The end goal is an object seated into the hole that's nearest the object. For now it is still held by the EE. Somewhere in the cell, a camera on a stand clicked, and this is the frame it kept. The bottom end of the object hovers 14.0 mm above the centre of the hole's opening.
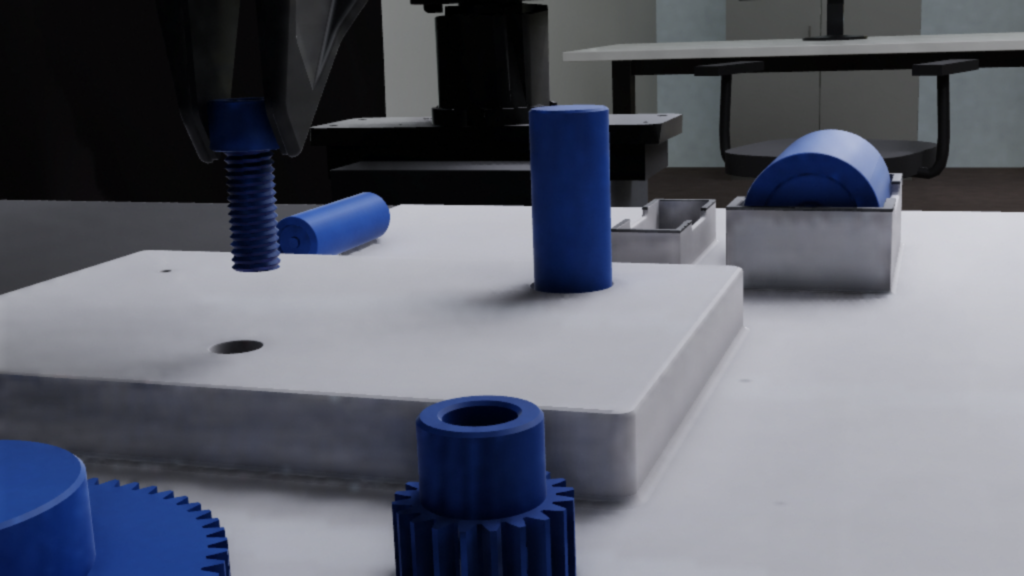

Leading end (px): [256, 268]
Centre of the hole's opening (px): [236, 346]
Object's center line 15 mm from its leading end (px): [250, 179]
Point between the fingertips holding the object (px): [243, 135]
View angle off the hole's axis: 76 degrees
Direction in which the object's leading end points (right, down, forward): [0.03, 0.98, 0.20]
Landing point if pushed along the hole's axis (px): [263, 348]

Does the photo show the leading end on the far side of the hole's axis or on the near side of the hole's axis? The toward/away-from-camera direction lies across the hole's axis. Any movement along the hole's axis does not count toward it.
Near side

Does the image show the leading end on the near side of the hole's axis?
Yes

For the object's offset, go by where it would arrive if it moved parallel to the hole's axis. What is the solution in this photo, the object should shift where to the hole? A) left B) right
A

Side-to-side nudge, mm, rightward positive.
-5 mm
